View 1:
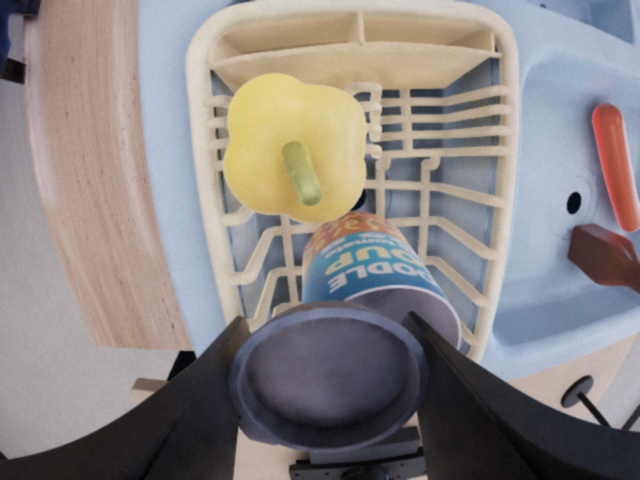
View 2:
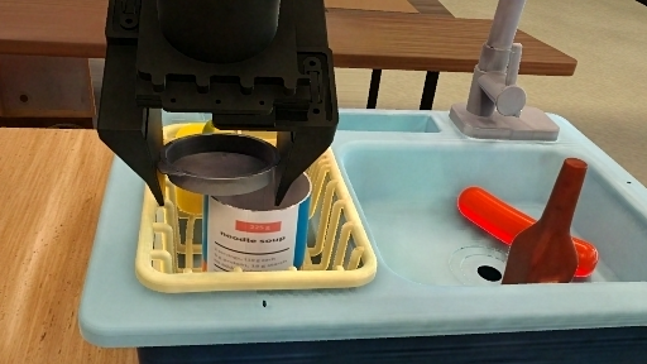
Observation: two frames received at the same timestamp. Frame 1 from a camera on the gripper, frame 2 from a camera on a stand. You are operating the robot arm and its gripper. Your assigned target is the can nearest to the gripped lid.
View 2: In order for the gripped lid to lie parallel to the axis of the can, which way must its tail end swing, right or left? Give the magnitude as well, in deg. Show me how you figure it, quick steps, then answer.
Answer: Leading end at (220, 172)
10 mm back along its center line: (220, 156)
If it were straight, that would be at (221, 157)
The difference has a component of 0.4 px left
At about 1.83 px/mm, that's 0.4 / 1.83 = 0.2 mm
Its tail end leans asin(0.2 / 10) = 1° that way, so its leading end points right
So: right, 1°
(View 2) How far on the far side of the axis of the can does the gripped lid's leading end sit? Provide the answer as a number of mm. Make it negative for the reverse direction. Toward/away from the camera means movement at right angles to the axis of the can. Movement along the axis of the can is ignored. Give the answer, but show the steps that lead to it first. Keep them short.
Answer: View 2: leading end at (220, 172), can at (258, 182)
View 1: leading end at (328, 372), can at (384, 355)
Let g be the gap along the axis, d the offset away from view 2's camera, and s the offset to the right in view 2
s ≈ -21.4 mm
In view 2 it looks 4.1 mm out along the axis: 0.86 g + 0.51 d + 0.02 s = 4.1
In view 1 it looks 0.4 mm out along the axis: 0.71 g - 0.66 d + 0.25 s = 0.4
Solving: g = 6.4 mm, d = -1.9 mm
So: -1.9
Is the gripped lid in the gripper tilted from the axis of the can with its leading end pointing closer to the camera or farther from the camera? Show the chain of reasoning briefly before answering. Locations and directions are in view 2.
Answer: Leading end at (220, 172)
10 mm back along its center line: (220, 156)
If it were straight, that would be at (221, 157)
The difference has a component of 0.9 px farther from the camera
At about 0.86 px/mm, that's 0.9 / 0.86 = 1.0 mm
Its tail end leans asin(1.0 / 10) = 6° that way, so its leading end points closer to the camera
So: closer
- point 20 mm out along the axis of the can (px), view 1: (396, 395)
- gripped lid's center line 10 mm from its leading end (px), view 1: (329, 391)
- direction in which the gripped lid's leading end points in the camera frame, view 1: [-0.02, -0.28, 0.96]
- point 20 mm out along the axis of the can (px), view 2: (260, 151)
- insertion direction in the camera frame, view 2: [-0.11, 0.86, 0.50]
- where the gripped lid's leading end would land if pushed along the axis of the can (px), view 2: (220, 182)
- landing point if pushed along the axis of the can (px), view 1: (327, 361)
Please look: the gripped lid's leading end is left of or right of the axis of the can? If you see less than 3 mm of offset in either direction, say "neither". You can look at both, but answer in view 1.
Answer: left
